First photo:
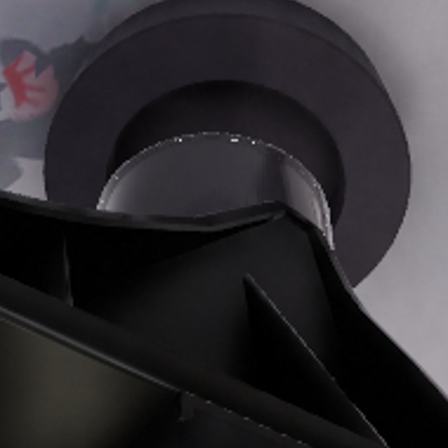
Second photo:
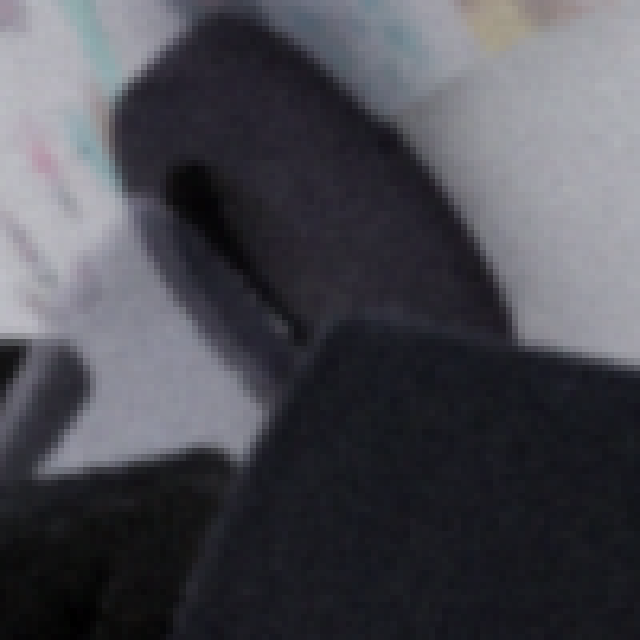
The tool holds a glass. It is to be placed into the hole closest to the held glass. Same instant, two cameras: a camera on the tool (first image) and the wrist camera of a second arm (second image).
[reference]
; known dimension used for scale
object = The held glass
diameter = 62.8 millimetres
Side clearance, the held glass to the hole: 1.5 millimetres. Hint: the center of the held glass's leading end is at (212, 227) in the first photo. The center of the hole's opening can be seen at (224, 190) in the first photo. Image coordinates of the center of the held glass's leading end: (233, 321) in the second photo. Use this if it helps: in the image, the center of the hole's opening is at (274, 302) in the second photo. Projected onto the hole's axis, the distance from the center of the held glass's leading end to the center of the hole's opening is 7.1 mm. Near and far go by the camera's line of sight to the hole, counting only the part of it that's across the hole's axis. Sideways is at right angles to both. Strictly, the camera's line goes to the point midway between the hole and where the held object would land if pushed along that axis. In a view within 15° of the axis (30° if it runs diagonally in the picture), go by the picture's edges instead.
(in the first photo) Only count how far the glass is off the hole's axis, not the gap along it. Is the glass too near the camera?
No
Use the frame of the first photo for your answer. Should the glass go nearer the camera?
Yes
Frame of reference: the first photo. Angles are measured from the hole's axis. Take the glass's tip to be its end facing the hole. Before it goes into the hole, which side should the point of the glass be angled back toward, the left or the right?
It should be angled back toward the right.
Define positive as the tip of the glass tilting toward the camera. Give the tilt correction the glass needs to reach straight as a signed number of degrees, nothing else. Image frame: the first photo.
-7
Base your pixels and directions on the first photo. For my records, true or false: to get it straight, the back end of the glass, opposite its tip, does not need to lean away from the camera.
True
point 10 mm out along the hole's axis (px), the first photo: (223, 210)
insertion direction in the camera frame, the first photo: [0.06, -0.43, 0.90]
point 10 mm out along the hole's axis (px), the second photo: (245, 336)
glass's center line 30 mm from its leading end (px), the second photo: (146, 430)
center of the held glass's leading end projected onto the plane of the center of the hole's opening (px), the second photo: (254, 298)
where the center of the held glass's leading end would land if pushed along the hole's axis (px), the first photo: (213, 212)
